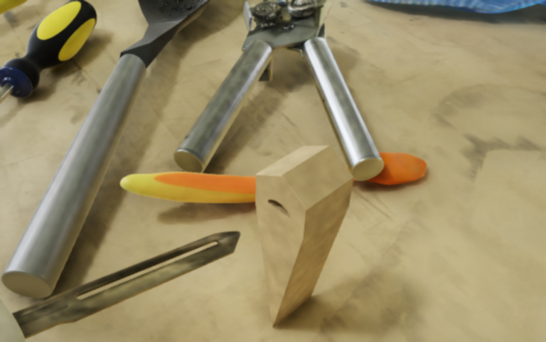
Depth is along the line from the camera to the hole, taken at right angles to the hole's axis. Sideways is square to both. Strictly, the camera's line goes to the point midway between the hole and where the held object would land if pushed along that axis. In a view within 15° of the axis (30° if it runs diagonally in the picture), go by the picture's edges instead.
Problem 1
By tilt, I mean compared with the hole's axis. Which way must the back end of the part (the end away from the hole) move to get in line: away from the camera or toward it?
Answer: Away from the camera
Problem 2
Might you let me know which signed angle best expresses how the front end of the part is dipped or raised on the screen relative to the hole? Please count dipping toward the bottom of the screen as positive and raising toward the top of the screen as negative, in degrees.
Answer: +8°
